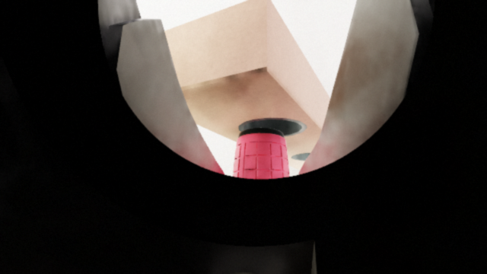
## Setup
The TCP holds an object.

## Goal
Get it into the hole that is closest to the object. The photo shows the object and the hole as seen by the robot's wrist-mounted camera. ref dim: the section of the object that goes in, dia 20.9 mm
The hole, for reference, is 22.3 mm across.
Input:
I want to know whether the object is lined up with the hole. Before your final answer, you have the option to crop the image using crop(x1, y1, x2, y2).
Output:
crop(180, 80, 330, 230)
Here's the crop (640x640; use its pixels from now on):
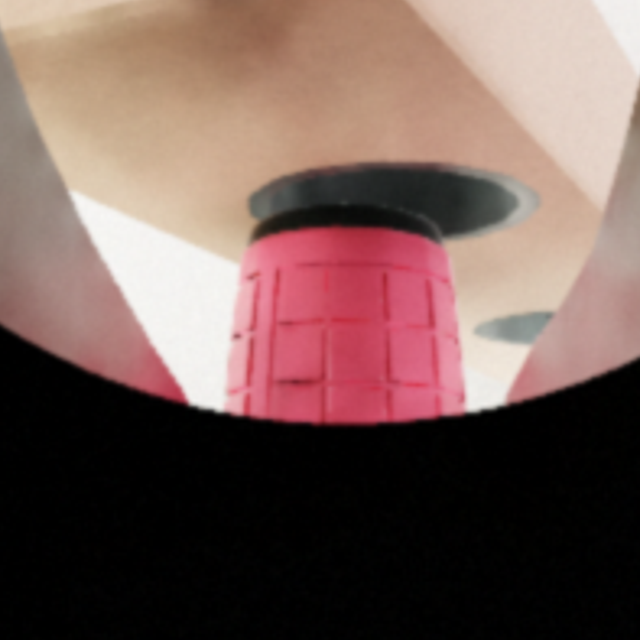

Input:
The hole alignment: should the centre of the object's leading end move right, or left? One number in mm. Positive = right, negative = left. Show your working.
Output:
Leading end at [345, 220], hole at [391, 208]
Gap along the axis ≈ 0.2 mm
Pushed straight in, it lands at [345, 217]
Its miss has a component of 46.6 px left
Scale that way ≈ 11.0 px/mm
Offset = 46.6 / 11.0 = 4.2 mm
Answer: +4.2

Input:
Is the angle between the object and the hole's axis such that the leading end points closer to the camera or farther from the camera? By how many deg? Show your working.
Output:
Leading end at [345, 220]
10 mm back along its center line: [344, 325]
If it were straight, that would be at [344, 326]
The difference has a component of 0.5 px closer to the camera
At about 2.15 px/mm, that's 0.5 / 2.15 = 0.2 mm
Its back end leans asin(0.2 / 10) = 1° that way, so its leading end points farther from the camera
Answer: 1 deg farther

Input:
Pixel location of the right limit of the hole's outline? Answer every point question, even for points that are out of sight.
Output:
[518, 207]

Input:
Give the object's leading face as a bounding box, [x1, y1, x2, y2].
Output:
[252, 189, 438, 245]

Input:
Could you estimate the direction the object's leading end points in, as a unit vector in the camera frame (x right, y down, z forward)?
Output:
[0.02, -0.96, 0.28]
